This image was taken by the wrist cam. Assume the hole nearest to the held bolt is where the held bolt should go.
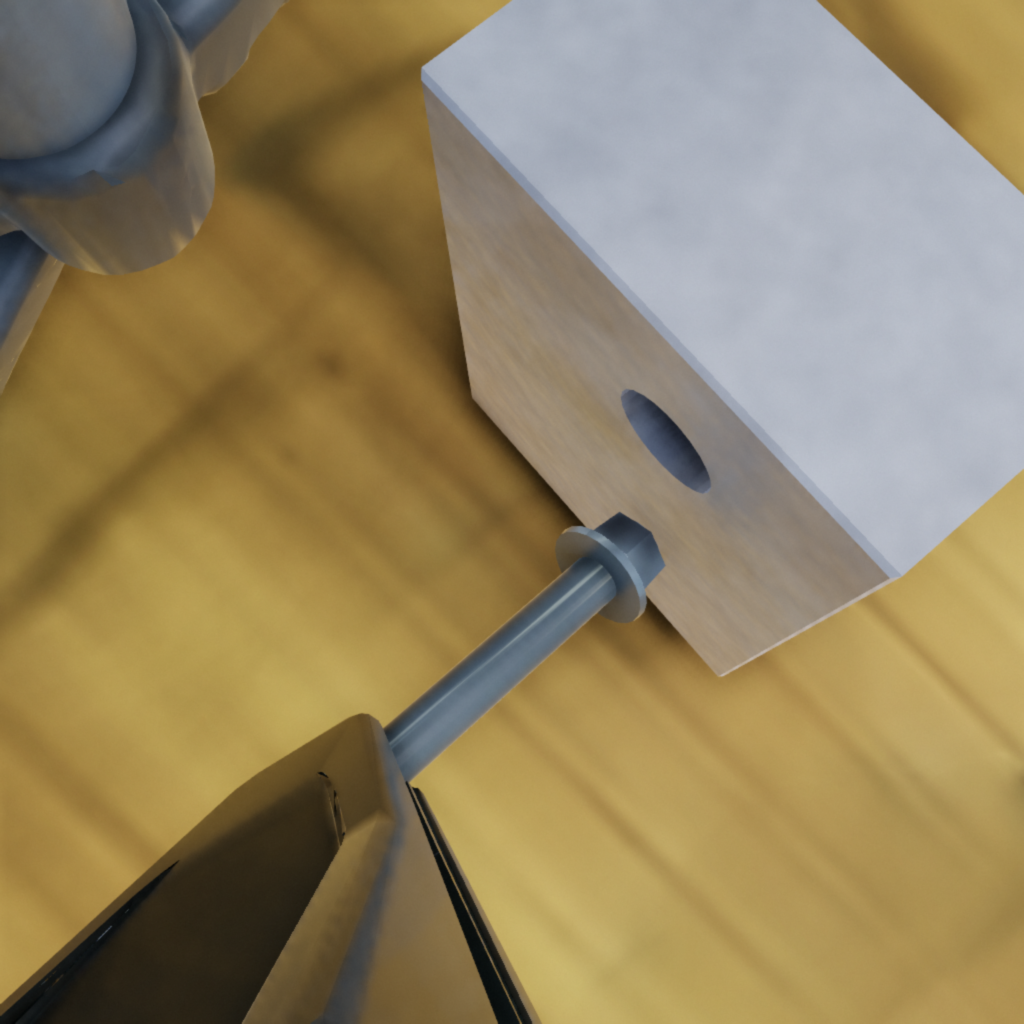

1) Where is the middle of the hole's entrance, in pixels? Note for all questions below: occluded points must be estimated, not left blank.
(665, 441)

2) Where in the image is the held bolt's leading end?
(637, 541)

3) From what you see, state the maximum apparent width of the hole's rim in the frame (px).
133 px

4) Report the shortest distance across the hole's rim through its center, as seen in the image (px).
38 px

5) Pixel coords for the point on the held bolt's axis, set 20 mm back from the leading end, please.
(490, 671)

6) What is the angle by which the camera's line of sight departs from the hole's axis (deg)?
74°

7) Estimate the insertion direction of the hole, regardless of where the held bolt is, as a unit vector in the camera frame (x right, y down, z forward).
[0.77, -0.63, 0.14]

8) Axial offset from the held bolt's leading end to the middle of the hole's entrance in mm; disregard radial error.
6 mm

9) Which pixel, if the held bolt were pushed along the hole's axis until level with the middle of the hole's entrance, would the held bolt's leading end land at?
(683, 502)

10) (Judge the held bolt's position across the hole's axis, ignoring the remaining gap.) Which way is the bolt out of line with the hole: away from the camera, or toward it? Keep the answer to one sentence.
It is out of line away from the camera.

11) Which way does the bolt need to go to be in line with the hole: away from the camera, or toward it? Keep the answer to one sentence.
It needs to go toward the camera.

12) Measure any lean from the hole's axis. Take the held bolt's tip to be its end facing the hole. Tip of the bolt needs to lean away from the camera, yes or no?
No

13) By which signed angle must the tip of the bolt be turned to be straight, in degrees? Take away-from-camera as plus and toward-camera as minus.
-20°
